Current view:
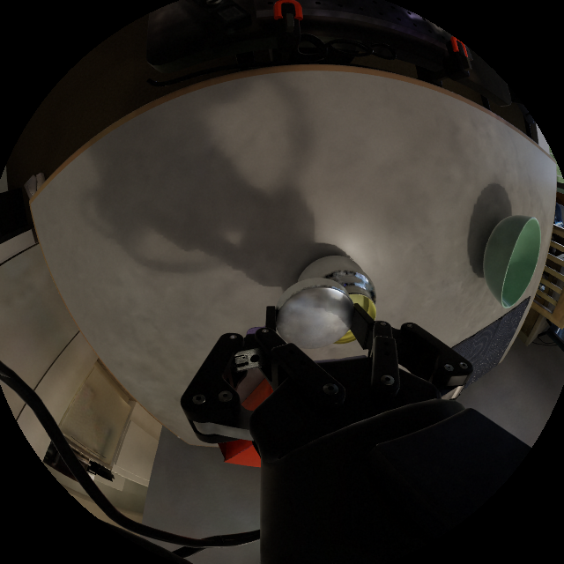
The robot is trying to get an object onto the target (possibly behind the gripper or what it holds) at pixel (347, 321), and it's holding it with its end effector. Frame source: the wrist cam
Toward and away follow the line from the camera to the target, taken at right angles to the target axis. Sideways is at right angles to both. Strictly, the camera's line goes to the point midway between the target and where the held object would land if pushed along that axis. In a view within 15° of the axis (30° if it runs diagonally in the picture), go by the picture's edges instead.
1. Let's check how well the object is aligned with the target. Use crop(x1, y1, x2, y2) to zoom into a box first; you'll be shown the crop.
crop(210, 190, 430, 410)
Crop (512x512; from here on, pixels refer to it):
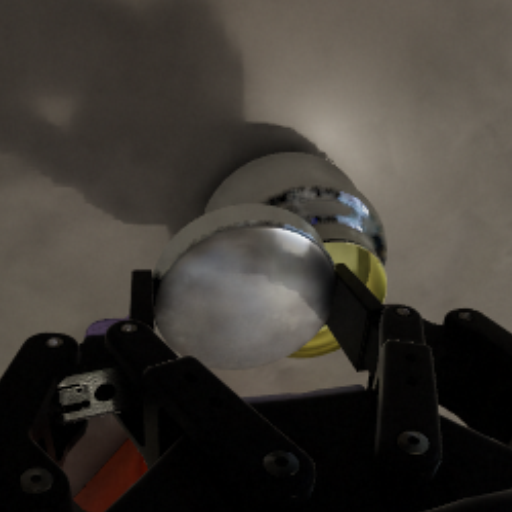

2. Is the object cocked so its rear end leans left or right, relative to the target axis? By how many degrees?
1° left

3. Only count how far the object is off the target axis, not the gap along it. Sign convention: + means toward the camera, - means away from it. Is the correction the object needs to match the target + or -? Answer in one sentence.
The correction is -.
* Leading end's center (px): [242, 283]
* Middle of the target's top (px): [320, 304]
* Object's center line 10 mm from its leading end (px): [247, 301]
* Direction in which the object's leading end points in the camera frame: [-0.05, -0.48, 0.88]
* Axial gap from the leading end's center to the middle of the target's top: 1.5 mm
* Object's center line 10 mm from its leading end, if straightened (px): [247, 300]
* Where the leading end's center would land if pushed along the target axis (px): [241, 281]
